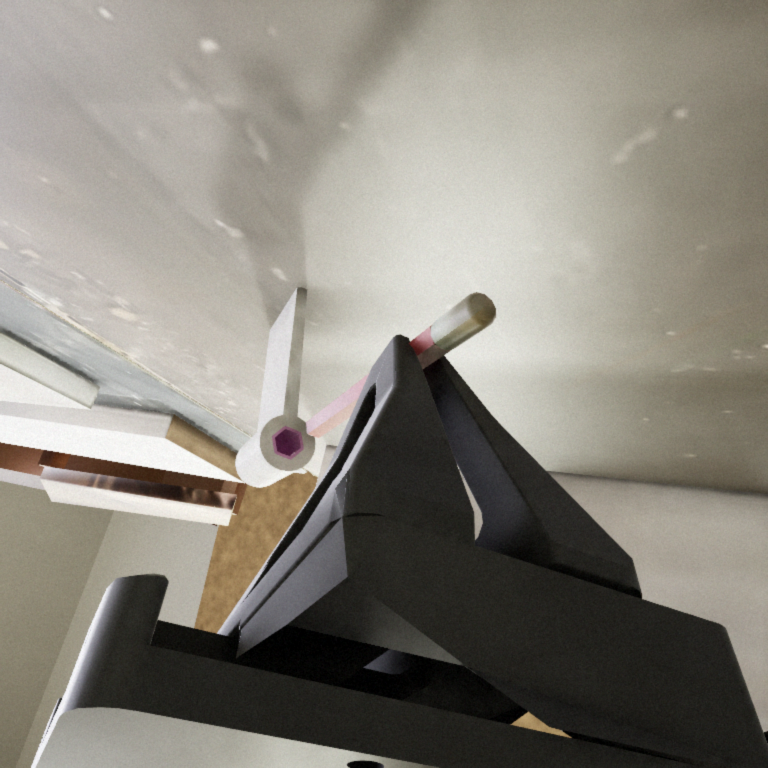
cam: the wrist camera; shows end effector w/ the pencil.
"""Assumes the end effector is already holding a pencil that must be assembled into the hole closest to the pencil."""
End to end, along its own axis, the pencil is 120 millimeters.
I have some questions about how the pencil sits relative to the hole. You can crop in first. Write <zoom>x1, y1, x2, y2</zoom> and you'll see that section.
<zoom>260, 390, 360, 490</zoom>
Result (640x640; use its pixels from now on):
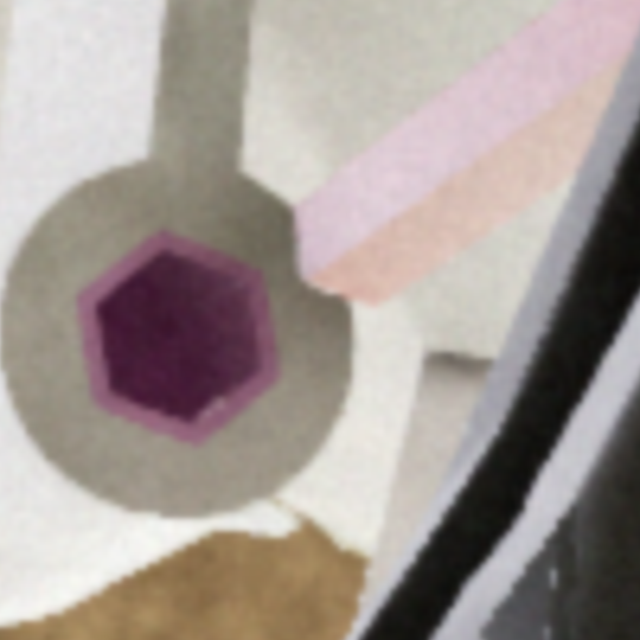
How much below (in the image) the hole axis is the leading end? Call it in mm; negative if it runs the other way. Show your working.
Leading end at (306, 274), hole at (179, 337)
Gap along the axis ≈ 0.9 mm
Pushed straight in, it lands at (302, 277)
Its miss has a component of 68.8 px toward the top of the picture
Scale that way ≈ 16.93 px/mm
Offset = 68.8 / 16.93 = 4.1 mm
So: -4.1
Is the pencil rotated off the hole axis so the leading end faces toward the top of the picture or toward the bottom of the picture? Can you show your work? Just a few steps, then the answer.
Leading end at (306, 274)
30 mm back along its center line: (482, 148)
If it were straight, that would be at (461, 165)
The difference has a component of 18.6 px toward the top of the picture
At about 18.79 px/mm, that's 18.6 / 18.79 = 1.0 mm
Its back end leans asin(1.0 / 30) = 2° that way, so its leading end points toward the bottom of the picture
So: Down
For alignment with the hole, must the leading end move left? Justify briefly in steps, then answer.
Leading end at (306, 274), hole at (179, 337)
Gap along the axis ≈ 0.9 mm
Pushed straight in, it lands at (302, 277)
Its miss has a component of 121.1 px right
Scale that way ≈ 16.83 px/mm
Offset = 121.1 / 16.83 = 7.2 mm
So: Yes
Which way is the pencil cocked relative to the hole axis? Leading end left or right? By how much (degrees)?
2° left
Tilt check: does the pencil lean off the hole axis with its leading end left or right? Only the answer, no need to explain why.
Left
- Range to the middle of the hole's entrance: 23.4 cm
